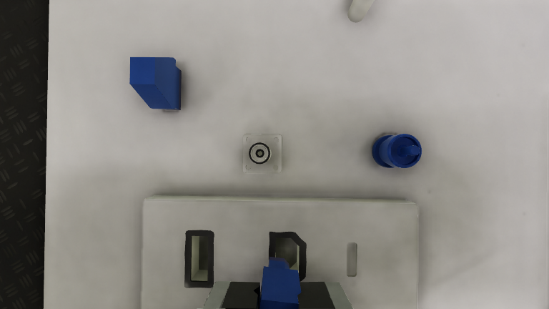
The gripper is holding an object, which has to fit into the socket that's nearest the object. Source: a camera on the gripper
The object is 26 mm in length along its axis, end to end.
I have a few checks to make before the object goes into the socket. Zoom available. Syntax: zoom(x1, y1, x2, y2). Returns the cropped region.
zoom(230, 189, 350, 309)
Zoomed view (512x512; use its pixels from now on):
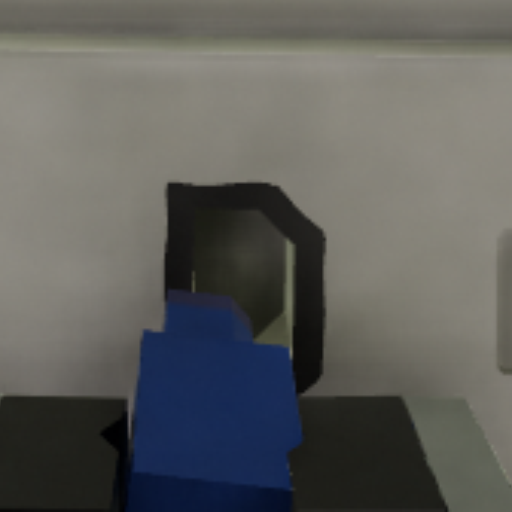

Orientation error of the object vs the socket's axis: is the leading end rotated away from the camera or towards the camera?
Towards
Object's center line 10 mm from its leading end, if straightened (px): (198, 439)
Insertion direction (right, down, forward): [0.02, 0.01, 1.00]
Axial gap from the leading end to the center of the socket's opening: 6.9 mm
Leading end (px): (199, 377)
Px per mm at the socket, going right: 10.2

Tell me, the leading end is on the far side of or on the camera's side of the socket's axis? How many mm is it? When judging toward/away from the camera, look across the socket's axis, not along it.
3.8 mm to the far side

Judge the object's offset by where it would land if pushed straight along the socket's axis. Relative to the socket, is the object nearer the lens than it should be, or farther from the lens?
Farther
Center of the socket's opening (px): (243, 303)
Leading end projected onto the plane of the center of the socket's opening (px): (200, 342)
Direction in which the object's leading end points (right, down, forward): [0.00, -0.13, 0.99]
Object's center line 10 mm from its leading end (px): (200, 455)
